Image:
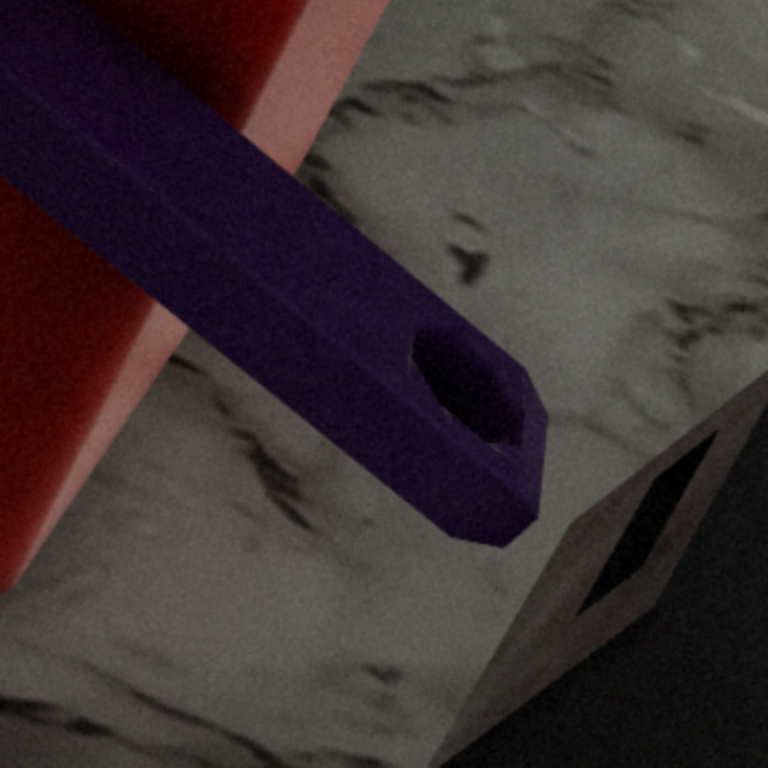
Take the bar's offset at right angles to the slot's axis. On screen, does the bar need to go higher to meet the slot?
Yes
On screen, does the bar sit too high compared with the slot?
No
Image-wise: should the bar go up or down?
Up
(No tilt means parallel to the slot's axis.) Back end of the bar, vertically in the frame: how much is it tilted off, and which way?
3°, down
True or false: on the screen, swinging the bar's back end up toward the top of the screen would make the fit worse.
False
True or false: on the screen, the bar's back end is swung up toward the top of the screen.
False
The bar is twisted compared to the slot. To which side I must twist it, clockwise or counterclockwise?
Clockwise
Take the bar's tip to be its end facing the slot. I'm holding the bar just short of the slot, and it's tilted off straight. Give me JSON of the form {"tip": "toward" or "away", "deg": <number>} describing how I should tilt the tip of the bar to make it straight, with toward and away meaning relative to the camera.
{"tip": "toward", "deg": 9}
